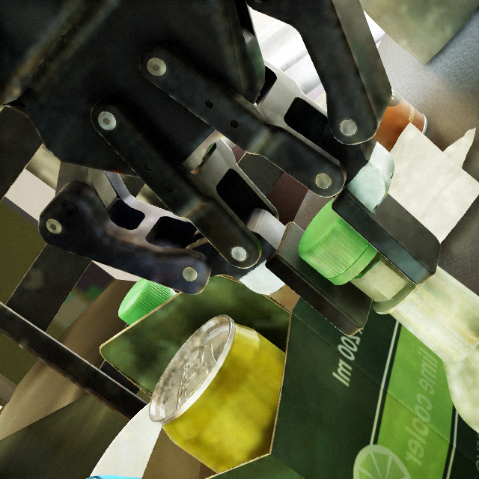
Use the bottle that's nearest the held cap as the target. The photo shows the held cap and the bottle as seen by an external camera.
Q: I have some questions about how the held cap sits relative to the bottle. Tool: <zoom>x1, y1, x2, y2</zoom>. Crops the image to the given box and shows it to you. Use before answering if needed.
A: <zoom>320, 190, 430, 300</zoom>
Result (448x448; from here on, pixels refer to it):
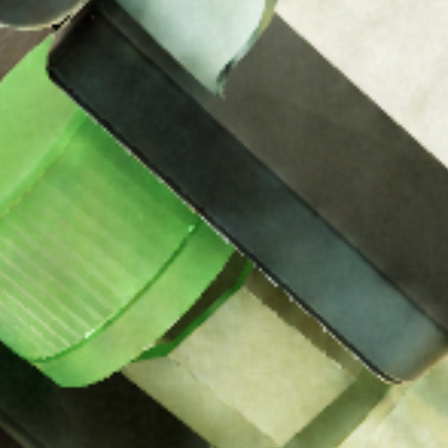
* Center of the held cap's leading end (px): (164, 253)
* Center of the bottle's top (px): (198, 259)
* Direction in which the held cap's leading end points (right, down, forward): [0.76, 0.60, 0.23]
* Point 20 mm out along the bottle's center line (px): (9, 105)
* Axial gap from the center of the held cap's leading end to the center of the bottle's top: 3.1 mm
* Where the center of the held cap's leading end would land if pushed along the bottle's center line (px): (193, 276)
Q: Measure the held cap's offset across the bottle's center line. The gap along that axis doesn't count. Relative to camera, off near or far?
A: Near
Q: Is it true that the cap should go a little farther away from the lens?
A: Yes
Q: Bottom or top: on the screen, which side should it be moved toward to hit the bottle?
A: top
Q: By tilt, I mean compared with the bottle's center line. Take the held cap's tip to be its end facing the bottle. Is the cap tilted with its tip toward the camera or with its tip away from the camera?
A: It's tilted 3° with its tip toward the camera.
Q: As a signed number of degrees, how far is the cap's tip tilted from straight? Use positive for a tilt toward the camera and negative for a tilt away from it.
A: +3°
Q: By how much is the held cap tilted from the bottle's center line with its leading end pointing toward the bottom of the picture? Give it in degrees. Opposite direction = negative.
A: 0
